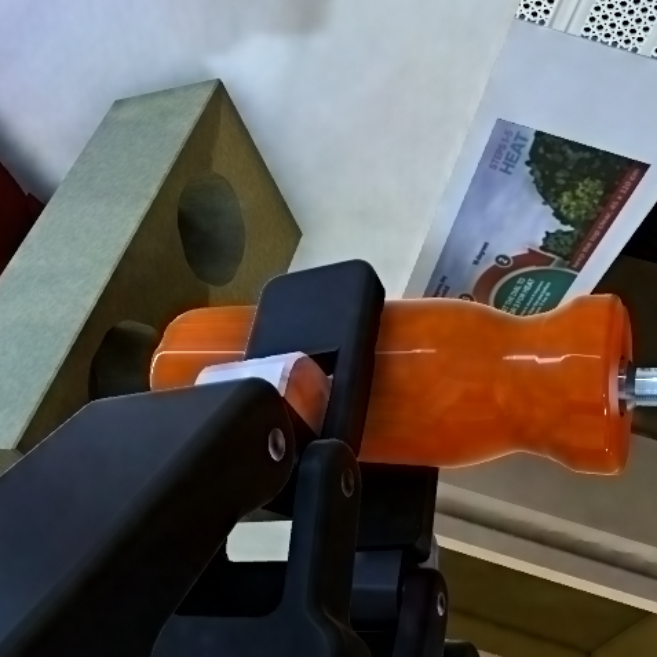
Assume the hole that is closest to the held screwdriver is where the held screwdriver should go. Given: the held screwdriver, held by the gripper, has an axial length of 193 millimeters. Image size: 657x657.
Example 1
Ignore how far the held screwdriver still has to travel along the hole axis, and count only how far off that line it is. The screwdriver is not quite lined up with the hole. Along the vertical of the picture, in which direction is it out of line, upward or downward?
Upward
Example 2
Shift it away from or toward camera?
Away
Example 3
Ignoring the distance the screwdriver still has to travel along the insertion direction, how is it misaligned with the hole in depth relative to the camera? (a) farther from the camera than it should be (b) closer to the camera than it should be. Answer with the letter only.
b
